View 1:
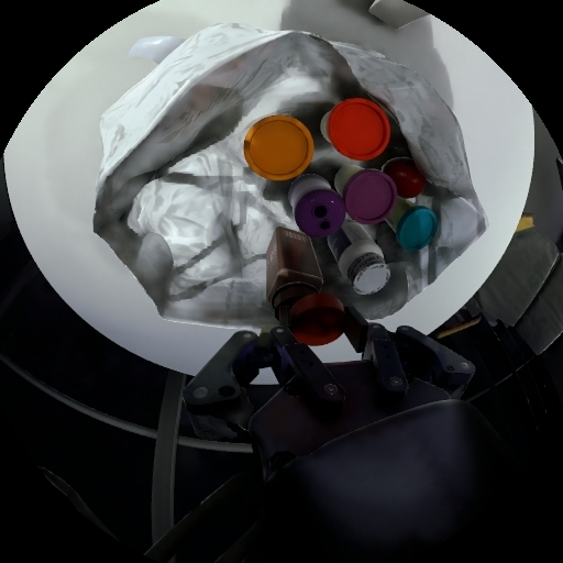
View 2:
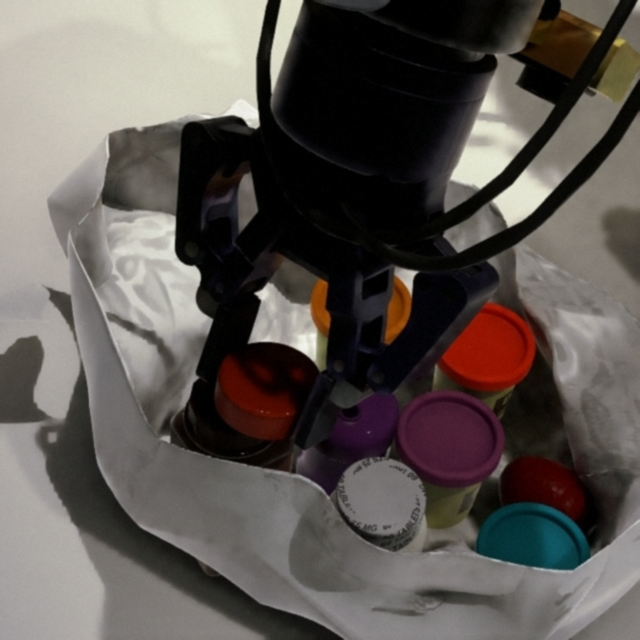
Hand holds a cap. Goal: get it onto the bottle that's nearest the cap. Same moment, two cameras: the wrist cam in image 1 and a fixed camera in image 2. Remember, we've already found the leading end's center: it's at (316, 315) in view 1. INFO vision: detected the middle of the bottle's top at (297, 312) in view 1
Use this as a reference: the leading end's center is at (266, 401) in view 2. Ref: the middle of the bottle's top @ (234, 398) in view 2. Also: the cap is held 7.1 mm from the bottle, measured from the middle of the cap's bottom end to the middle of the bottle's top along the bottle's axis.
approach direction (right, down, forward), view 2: [-0.08, 0.63, 0.77]
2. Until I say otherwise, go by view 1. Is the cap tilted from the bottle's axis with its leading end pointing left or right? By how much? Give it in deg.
right, 1 deg
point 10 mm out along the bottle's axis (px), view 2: (234, 384)
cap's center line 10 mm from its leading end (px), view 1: (318, 324)
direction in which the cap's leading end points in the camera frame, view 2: [-0.14, 0.74, 0.66]
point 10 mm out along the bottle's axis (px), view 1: (298, 322)
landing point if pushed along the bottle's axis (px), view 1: (315, 308)
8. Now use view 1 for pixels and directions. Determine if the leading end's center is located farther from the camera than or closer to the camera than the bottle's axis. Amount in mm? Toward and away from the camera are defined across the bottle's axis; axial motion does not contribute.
closer, 1 mm
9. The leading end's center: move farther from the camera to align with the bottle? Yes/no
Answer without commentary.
yes
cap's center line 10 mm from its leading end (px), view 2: (269, 384)
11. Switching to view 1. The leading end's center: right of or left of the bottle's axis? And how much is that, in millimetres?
right, 15 mm
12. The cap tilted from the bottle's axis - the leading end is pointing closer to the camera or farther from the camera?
farther
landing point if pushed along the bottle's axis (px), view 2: (266, 411)
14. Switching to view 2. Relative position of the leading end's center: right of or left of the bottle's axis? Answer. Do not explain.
right
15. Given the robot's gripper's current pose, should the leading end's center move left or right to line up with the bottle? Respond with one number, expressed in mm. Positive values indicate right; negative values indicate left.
-14
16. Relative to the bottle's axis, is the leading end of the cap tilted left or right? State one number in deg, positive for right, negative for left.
-3
